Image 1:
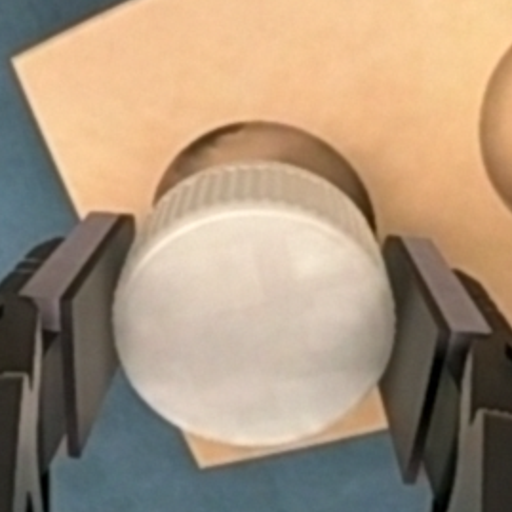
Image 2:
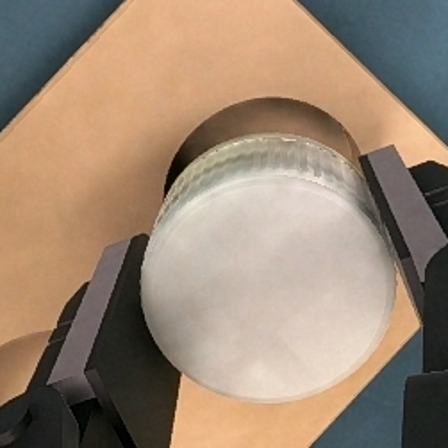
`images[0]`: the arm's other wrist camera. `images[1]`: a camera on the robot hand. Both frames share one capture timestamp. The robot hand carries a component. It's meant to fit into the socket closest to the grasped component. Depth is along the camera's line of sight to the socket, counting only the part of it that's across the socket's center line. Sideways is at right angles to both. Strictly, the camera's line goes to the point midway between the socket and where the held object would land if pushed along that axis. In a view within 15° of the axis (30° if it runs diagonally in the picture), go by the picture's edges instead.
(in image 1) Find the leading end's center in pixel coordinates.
(255, 281)
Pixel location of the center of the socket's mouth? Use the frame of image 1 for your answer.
(260, 234)
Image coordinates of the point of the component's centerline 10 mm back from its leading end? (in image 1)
(254, 310)
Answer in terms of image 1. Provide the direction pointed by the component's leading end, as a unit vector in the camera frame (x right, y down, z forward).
[0.04, -0.41, 0.91]
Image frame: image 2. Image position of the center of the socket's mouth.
(268, 197)
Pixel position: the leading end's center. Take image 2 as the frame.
(270, 239)
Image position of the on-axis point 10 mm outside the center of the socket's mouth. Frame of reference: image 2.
(276, 216)
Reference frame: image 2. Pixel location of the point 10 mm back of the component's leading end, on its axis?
(270, 267)
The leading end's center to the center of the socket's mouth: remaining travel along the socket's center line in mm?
19.9 mm
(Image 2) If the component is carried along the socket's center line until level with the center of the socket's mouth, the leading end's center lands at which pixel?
(256, 198)
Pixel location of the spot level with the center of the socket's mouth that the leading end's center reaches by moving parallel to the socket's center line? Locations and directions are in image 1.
(273, 240)
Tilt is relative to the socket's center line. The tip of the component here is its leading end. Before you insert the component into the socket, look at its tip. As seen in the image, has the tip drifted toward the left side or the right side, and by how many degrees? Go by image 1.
The left side, 9 degrees
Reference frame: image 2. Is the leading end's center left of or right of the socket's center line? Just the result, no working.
left
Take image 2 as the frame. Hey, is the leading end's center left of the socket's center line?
yes
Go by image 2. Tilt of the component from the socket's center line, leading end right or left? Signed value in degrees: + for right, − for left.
9
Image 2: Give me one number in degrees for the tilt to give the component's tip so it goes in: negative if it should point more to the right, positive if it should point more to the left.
+9°
